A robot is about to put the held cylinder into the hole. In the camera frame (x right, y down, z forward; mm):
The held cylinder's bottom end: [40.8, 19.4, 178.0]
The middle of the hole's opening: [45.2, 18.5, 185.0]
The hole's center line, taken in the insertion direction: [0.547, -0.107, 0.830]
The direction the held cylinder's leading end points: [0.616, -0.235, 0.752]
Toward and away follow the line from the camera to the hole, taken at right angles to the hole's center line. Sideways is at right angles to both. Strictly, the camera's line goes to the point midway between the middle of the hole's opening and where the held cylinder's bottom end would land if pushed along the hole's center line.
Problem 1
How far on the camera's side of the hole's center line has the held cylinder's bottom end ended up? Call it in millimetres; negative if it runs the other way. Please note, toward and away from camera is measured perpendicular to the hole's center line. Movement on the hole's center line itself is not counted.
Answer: 0

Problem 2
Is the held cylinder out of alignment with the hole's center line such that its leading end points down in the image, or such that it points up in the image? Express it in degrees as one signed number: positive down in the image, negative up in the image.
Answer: -3

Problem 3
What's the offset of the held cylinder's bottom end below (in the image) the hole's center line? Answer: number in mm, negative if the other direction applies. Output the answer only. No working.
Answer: 0

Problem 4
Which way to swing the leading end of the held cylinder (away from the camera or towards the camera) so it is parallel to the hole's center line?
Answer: Away
